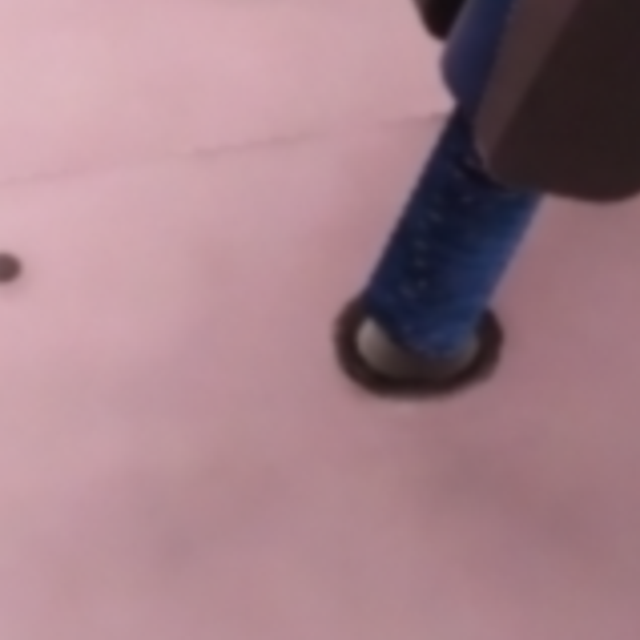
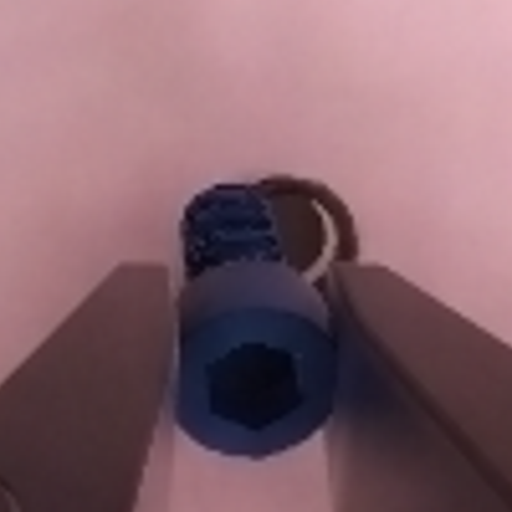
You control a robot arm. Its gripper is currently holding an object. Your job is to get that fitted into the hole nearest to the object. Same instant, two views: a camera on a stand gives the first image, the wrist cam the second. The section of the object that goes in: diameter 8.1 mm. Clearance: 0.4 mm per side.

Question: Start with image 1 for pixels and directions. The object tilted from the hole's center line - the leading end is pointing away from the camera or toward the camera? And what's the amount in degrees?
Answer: toward, 9°

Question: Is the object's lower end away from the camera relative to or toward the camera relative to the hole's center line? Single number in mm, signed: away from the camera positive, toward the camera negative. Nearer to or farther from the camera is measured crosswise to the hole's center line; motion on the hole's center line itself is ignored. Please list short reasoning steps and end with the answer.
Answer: Leading end at (413, 320), hole at (417, 338)
Gap along the axis ≈ 8.6 mm
Pushed straight in, it lands at (408, 404)
Its miss has a component of 65.7 px toward the camera
Scale that way ≈ 9.82 px/mm
Offset = 65.7 / 9.82 = 6.7 mm
Answer: -6.7

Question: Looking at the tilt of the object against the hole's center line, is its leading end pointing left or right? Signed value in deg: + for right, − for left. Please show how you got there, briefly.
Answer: Leading end at (413, 320)
10 mm back along its center line: (468, 212)
If it were straight, that would be at (419, 216)
The difference has a component of 48.5 px right
At about 14.75 px/mm, that's 48.5 / 14.75 = 3.3 mm
Its rear end leans asin(3.3 / 10) = 19° that way, so its leading end points left
Answer: -19

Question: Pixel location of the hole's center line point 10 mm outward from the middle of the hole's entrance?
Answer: (423, 241)

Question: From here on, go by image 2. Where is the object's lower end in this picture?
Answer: (226, 223)

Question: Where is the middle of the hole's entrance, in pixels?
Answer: (289, 242)

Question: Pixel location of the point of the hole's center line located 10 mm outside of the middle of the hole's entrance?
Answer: (299, 250)

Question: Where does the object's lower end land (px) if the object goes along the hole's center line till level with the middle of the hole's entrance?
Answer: (222, 217)
